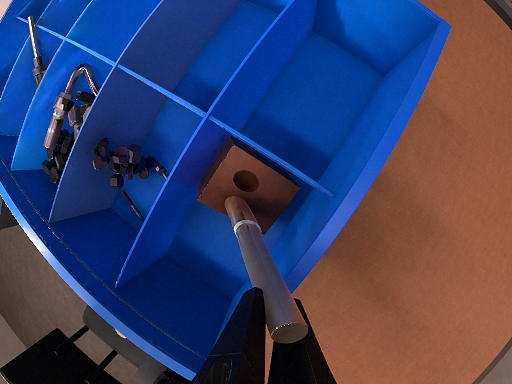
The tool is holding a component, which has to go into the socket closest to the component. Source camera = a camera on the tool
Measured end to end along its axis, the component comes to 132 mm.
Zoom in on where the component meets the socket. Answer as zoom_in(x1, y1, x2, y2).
zoom_in(170, 140, 300, 270)
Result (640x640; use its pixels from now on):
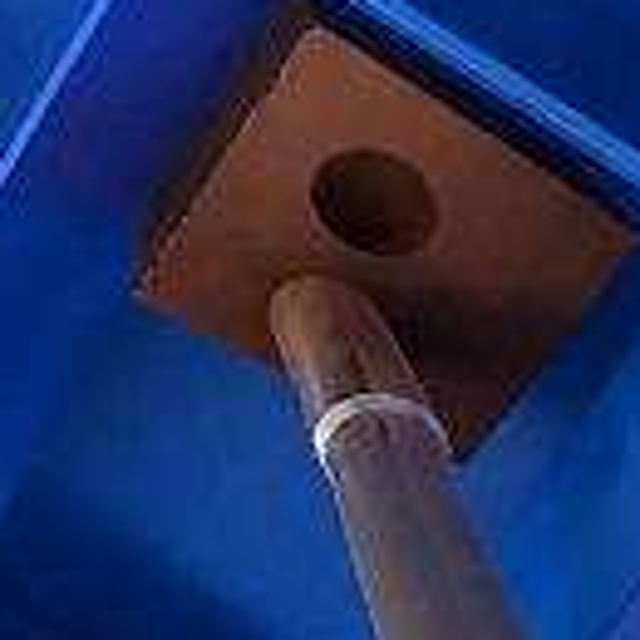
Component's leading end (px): (325, 317)
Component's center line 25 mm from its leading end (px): (351, 383)
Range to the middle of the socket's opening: 21.1 cm
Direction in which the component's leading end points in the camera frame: [-0.24, -0.37, 0.90]
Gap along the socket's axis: 7.1 mm
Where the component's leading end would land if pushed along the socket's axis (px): (320, 299)
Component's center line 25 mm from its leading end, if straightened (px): (343, 388)
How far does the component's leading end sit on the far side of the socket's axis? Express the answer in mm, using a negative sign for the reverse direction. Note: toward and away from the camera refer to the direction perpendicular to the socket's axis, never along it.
14.6
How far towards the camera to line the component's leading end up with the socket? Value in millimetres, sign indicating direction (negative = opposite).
14.6
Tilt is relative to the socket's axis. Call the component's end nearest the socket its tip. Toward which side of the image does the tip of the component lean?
Left
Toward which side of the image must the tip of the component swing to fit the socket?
Right
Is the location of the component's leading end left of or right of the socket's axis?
Left
